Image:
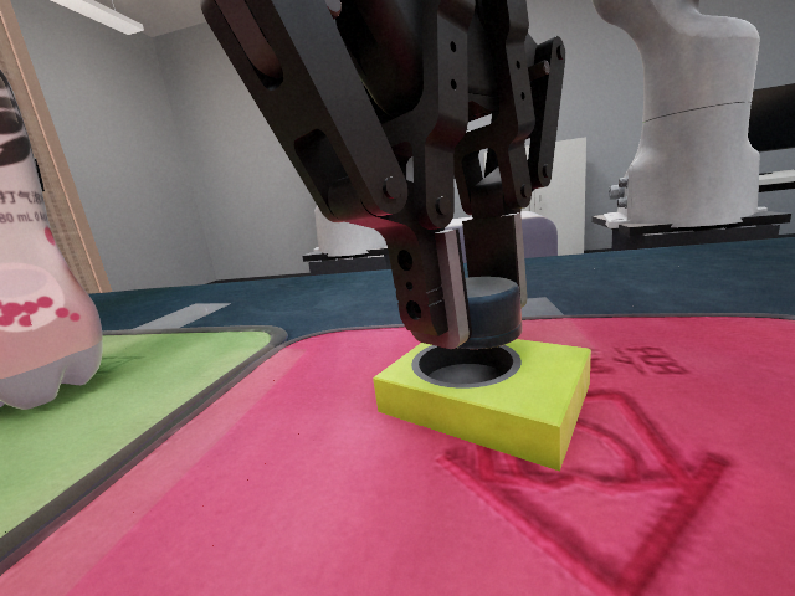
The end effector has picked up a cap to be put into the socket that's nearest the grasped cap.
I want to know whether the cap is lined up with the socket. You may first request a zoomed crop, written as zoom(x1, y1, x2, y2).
zoom(370, 230, 570, 430)
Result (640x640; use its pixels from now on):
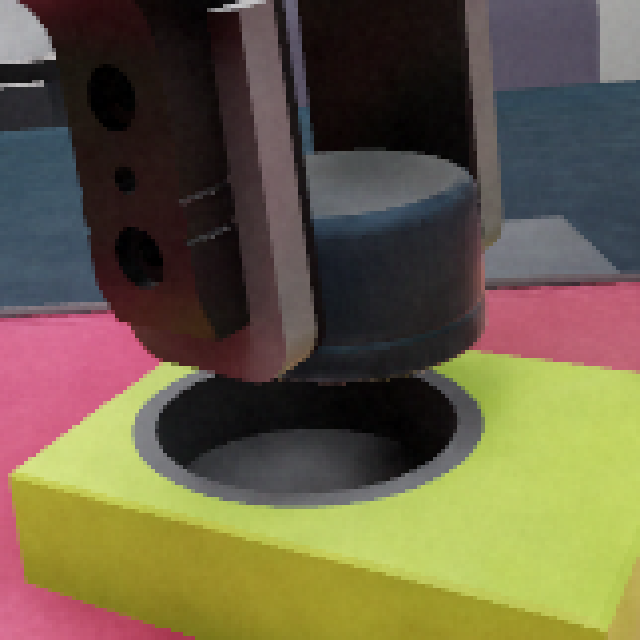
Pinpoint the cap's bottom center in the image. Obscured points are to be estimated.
[343, 326]
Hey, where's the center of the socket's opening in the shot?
[302, 417]
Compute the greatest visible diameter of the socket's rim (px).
301 px
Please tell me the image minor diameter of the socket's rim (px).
136 px
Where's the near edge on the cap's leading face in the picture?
[350, 384]
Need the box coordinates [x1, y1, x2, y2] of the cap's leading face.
[208, 278, 487, 385]
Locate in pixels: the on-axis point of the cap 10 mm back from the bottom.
[337, 245]
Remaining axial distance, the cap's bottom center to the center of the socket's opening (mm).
11.5 mm
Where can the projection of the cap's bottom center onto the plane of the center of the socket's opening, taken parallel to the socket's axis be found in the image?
[349, 415]
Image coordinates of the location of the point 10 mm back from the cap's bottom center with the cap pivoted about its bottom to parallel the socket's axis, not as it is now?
[338, 244]
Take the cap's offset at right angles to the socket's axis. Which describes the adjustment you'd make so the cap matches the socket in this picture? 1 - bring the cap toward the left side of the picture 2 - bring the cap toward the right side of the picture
1
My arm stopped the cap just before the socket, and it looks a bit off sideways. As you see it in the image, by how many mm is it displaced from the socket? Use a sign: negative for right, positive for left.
-5.5 mm
